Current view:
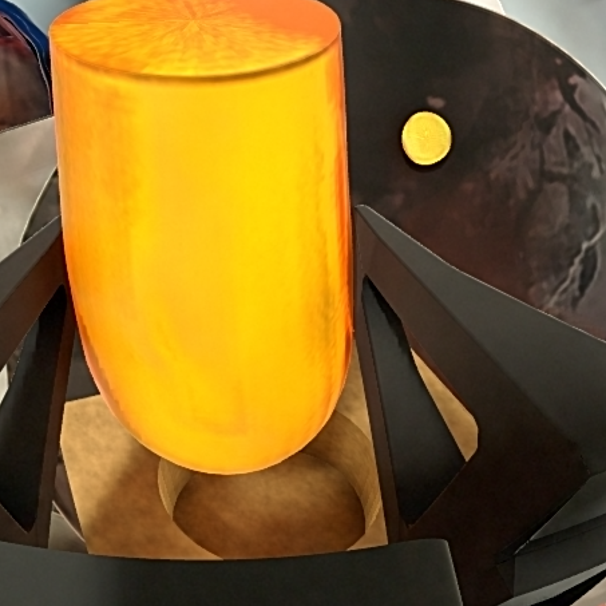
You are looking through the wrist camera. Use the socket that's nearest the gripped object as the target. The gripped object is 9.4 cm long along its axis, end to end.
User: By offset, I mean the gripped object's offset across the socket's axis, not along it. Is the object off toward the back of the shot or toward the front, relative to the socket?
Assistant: Toward the back

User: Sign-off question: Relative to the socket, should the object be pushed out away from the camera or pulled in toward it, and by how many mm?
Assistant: In toward the camera, 7 mm
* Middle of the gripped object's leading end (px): [220, 396]
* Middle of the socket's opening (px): [269, 477]
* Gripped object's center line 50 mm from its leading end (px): [207, 245]
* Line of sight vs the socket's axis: 26 degrees
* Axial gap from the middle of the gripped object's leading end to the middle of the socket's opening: 34 mm
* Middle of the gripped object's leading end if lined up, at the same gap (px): [271, 417]
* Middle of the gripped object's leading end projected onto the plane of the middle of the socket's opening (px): [226, 458]
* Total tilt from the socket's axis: 0 degrees
